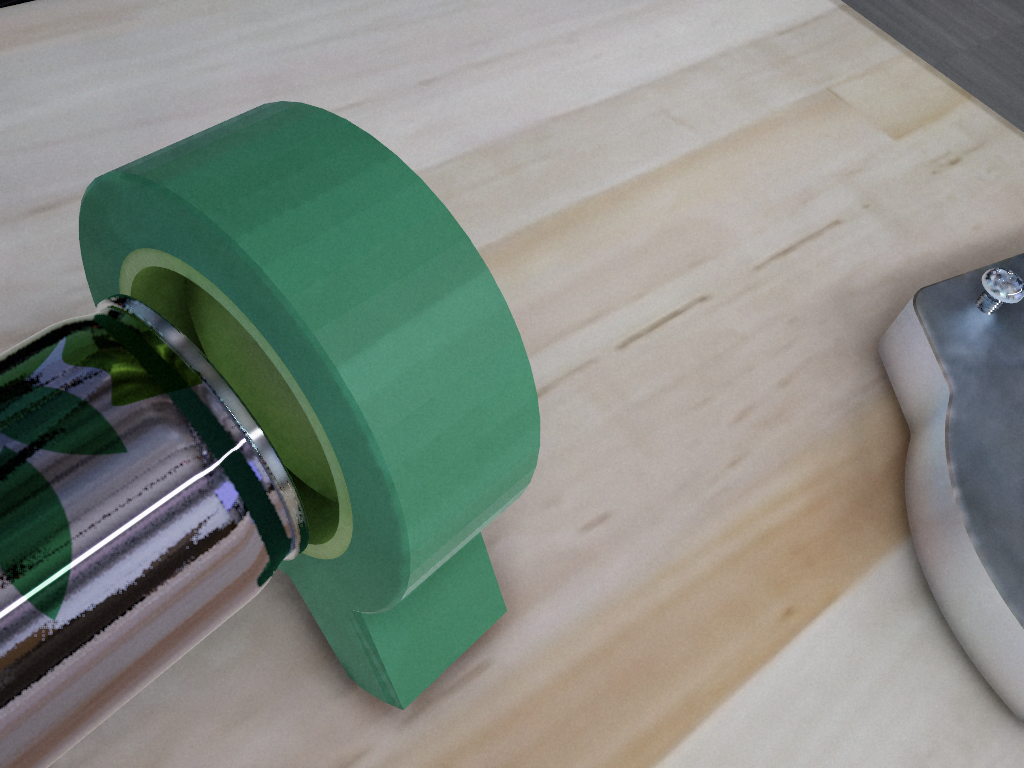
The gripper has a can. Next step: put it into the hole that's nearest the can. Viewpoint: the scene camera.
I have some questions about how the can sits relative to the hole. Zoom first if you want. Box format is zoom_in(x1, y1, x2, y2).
zoom_in(0, 50, 620, 670)
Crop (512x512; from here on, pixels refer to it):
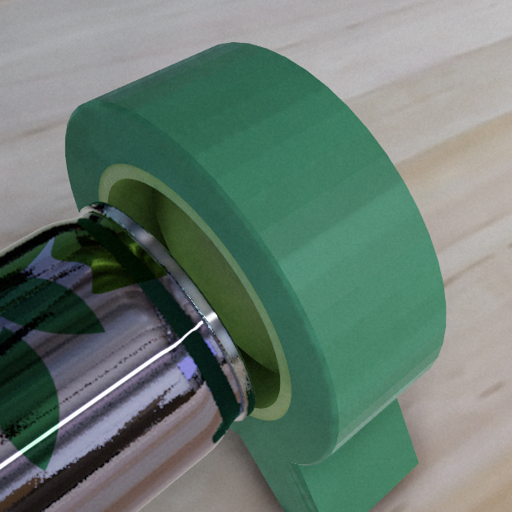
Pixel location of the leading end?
(171, 312)
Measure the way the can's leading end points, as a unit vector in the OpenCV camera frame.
[0.67, -0.55, 0.50]
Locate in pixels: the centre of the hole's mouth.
(190, 299)
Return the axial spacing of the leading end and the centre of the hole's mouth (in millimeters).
4.8
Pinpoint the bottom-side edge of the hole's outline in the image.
(265, 408)
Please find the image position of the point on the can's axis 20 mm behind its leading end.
(82, 373)
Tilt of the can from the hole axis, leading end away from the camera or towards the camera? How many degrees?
3° towards
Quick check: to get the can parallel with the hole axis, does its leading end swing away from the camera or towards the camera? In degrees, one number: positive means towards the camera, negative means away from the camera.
-3
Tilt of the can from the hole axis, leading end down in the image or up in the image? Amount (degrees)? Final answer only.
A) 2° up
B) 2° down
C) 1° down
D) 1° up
A
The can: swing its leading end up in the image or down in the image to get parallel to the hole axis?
down
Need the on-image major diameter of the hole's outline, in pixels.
272
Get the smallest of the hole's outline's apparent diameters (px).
91
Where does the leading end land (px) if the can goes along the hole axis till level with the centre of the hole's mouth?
(190, 299)
